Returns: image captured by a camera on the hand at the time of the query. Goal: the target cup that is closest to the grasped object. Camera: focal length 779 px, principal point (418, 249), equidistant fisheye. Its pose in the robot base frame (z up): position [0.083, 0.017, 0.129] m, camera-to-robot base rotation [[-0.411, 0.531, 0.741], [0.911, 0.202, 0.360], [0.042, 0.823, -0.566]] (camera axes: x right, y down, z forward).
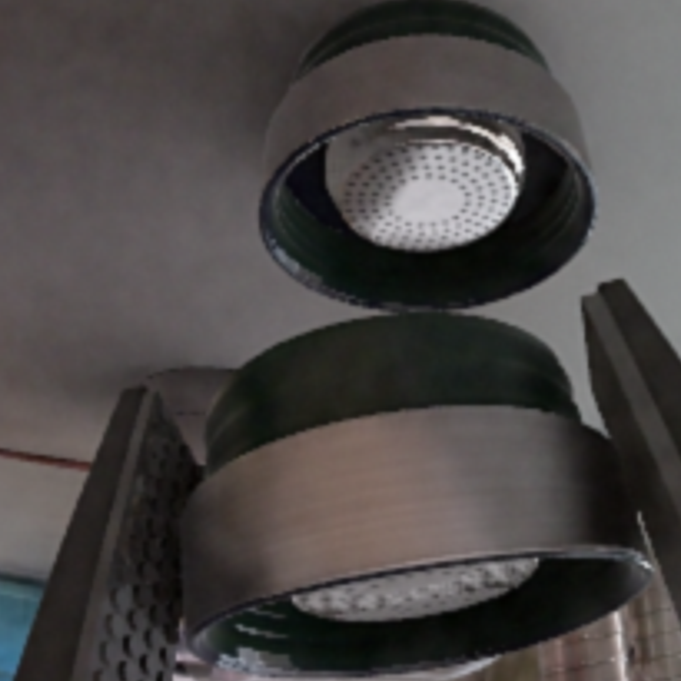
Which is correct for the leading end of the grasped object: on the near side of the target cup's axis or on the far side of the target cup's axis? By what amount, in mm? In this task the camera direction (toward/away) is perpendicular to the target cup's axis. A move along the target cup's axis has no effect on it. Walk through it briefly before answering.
Leading end at (388, 416), target cup at (429, 229)
Gap along the axis ≈ 41.9 mm
Pushed straight in, it lands at (383, 214)
Its miss has a component of 16.5 px to the near side
Scale that way ≈ 3.03 px/mm
Offset = 16.5 / 3.03 = 5.4 mm
Answer: near side, 5.4 mm

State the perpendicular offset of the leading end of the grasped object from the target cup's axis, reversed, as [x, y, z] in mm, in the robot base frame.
[1.2, 10.3, 0.0]

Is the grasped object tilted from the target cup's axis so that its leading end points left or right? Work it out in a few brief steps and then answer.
Leading end at (388, 416)
30 mm back along its center line: (416, 589)
If it were straight, that would be at (393, 595)
The difference has a component of 23.3 px right
At about 6.68 px/mm, that's 23.3 / 6.68 = 3.5 mm
Its tail end leans asin(3.5 / 30) = 7° that way, so its leading end points left
Answer: left

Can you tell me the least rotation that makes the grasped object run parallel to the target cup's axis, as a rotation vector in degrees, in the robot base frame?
[4, 8, 0]

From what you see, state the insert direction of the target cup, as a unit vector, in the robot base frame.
[0.00, 0.00, -1.00]

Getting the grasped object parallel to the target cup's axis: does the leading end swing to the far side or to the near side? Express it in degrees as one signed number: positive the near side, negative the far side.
6
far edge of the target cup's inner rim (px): (429, 310)
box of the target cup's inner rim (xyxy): [268, 114, 588, 310]
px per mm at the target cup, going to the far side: 2.9
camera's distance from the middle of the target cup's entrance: 15.5 cm
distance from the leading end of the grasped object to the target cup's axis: 10.4 mm
